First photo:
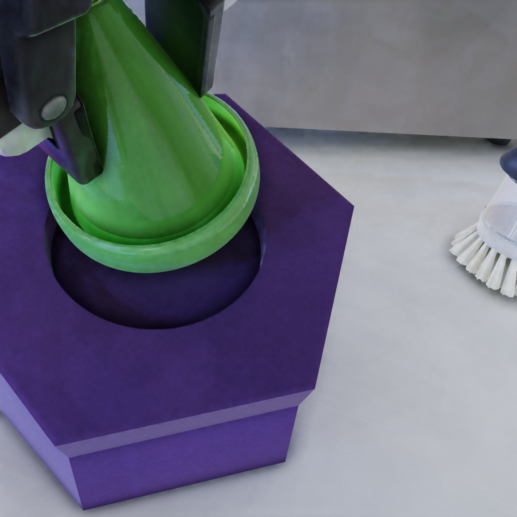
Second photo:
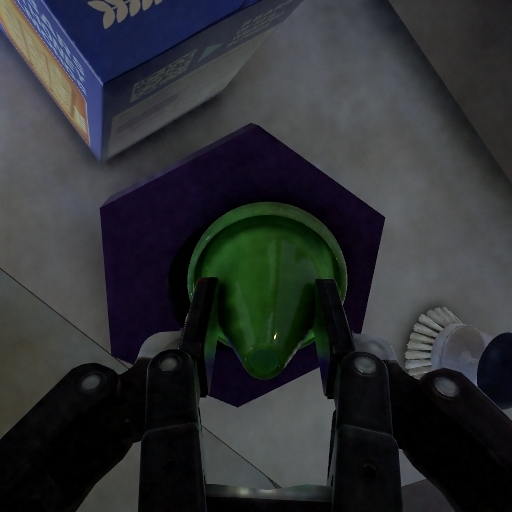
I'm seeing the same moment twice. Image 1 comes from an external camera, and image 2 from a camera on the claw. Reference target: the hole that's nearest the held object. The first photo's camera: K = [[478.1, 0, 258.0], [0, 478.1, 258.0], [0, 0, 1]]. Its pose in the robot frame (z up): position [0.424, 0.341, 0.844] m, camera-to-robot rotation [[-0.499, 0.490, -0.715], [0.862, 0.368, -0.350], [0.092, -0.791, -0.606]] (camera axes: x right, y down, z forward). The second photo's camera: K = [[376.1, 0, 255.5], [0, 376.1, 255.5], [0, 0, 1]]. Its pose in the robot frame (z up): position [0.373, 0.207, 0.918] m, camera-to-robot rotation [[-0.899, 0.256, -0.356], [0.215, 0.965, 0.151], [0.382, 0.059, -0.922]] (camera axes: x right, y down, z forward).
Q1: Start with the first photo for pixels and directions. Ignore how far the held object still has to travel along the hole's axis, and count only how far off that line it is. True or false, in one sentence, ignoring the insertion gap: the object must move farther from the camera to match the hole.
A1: False, it must not move farther from the camera.
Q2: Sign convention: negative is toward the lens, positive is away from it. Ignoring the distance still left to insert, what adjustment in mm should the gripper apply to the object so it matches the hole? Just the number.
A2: -13
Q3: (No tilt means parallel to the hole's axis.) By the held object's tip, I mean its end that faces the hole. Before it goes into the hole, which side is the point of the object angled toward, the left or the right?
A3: It's angled toward the right.
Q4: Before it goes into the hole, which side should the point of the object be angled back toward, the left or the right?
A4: It should be angled back toward the left.
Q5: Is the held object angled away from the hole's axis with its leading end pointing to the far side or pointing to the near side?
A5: Far side
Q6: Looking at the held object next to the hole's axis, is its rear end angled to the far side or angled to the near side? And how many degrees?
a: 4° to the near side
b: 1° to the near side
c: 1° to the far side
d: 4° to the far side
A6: a
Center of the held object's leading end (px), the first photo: (158, 181)
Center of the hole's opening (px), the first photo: (160, 227)
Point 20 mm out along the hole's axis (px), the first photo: (159, 192)
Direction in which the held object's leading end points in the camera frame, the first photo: [0.02, 0.43, 0.90]
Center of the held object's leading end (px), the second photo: (267, 277)
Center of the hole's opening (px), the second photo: (246, 288)
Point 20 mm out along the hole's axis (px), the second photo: (252, 308)
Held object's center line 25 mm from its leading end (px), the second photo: (266, 300)
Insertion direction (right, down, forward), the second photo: [-0.15, -0.37, 0.91]
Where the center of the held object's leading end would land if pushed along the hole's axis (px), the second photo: (263, 269)
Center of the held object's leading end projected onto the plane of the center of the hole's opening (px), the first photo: (159, 198)
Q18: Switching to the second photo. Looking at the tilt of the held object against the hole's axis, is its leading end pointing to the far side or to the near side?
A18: Far side
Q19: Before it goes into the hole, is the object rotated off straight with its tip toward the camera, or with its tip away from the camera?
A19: It's rotated with its tip away from the camera.
